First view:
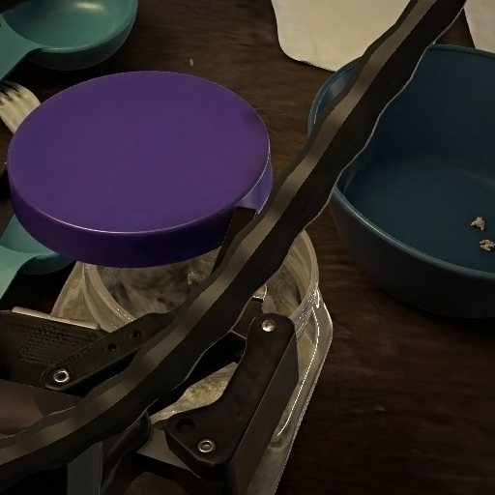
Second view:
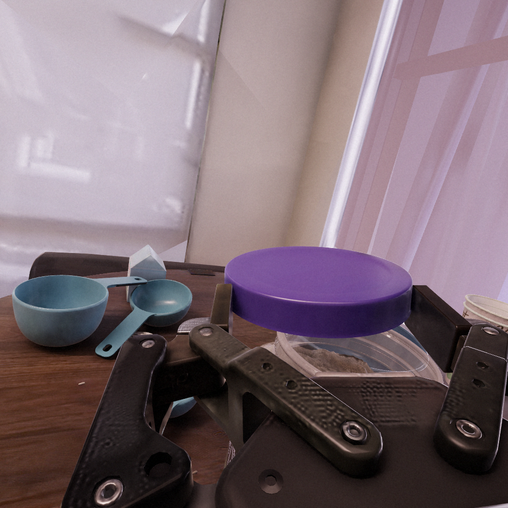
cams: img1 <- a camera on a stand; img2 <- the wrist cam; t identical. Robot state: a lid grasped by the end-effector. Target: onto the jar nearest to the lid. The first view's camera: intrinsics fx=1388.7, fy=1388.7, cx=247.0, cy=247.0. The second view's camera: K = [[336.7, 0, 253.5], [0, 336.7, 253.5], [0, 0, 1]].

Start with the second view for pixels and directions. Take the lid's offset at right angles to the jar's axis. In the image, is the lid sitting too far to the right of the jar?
No
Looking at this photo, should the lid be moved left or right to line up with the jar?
It should be moved right.
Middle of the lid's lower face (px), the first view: (141, 178)
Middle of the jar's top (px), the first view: (204, 255)
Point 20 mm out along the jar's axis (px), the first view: (212, 217)
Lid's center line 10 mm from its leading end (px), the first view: (139, 156)
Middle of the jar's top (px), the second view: (357, 344)
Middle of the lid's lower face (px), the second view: (313, 293)
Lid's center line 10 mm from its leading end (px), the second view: (314, 275)
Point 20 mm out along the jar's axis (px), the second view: (369, 310)
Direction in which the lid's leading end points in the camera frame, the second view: [-0.01, 0.97, 0.26]
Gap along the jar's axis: 21.5 mm
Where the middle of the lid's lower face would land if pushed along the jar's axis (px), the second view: (303, 329)
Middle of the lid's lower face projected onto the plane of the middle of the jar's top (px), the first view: (135, 219)
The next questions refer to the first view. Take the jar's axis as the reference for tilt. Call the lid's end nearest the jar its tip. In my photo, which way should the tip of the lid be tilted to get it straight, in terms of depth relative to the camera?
Away from the camera
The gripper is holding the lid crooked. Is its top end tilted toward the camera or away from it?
away
